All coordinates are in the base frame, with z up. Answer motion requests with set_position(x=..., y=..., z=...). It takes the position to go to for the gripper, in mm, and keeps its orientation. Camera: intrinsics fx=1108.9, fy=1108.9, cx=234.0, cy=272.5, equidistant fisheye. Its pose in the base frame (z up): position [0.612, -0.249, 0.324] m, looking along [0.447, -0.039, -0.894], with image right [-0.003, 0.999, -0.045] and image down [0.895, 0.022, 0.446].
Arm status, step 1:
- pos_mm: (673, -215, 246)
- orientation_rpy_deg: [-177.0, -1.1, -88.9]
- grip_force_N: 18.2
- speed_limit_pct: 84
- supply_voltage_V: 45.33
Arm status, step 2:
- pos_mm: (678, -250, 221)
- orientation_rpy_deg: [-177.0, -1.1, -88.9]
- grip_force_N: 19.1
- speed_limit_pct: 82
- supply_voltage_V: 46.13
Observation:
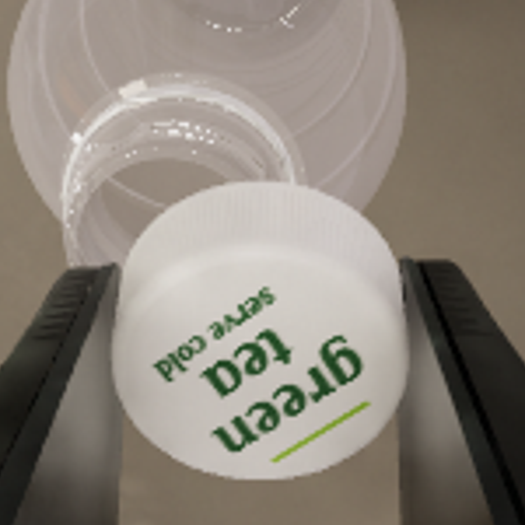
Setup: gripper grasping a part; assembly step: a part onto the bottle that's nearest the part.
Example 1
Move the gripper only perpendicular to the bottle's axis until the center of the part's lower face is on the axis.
set_position(x=677, y=-261, z=221)
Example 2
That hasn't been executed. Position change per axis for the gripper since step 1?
(5, -35, -25)
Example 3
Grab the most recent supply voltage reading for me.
46.13 V
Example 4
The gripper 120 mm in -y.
set_position(x=678, y=-370, z=221)
